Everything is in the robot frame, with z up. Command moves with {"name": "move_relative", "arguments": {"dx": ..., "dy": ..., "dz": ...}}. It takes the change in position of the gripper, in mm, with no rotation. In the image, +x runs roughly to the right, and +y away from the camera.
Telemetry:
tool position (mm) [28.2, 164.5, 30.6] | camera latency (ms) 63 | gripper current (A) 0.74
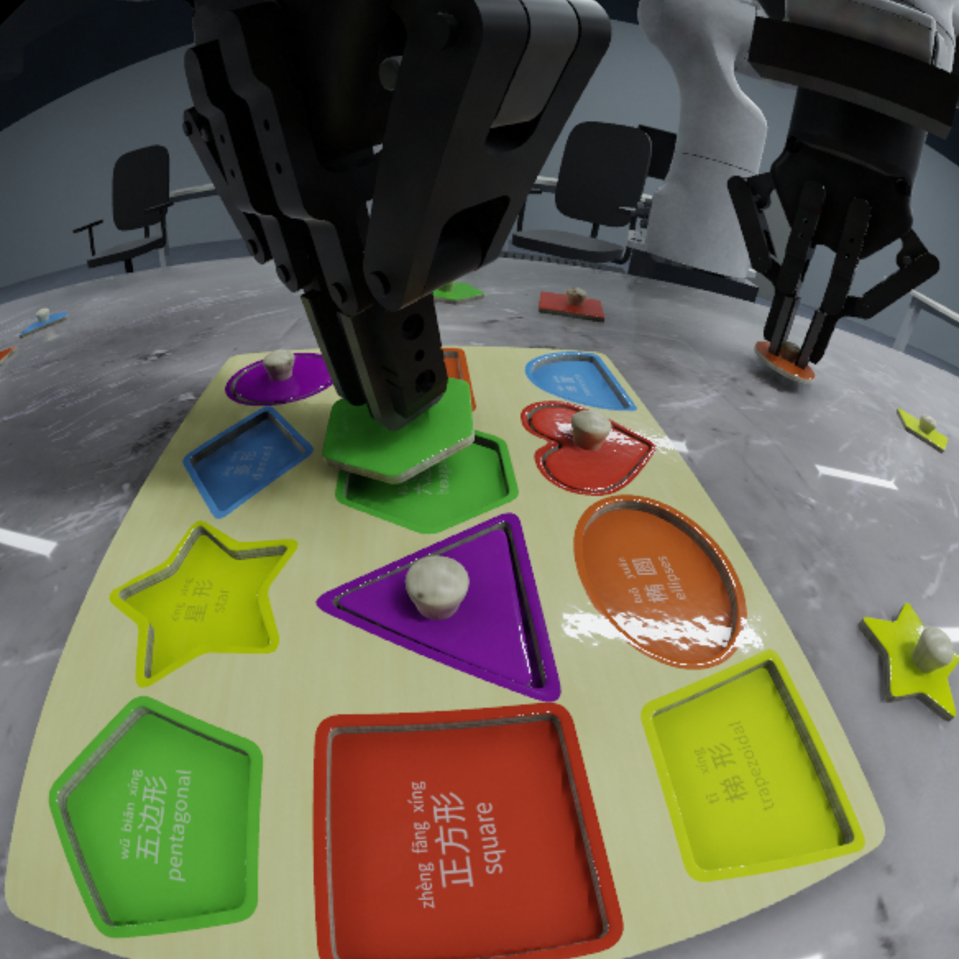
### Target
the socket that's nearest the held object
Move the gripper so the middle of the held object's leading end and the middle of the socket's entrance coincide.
{"name": "move_relative", "arguments": {"dx": 8.8, "dy": -8.7, "dz": -8.8}}
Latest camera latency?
63 ms
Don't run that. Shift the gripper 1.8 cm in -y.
{"name": "move_relative", "arguments": {"dx": 0.0, "dy": -18.0, "dz": 0.0}}
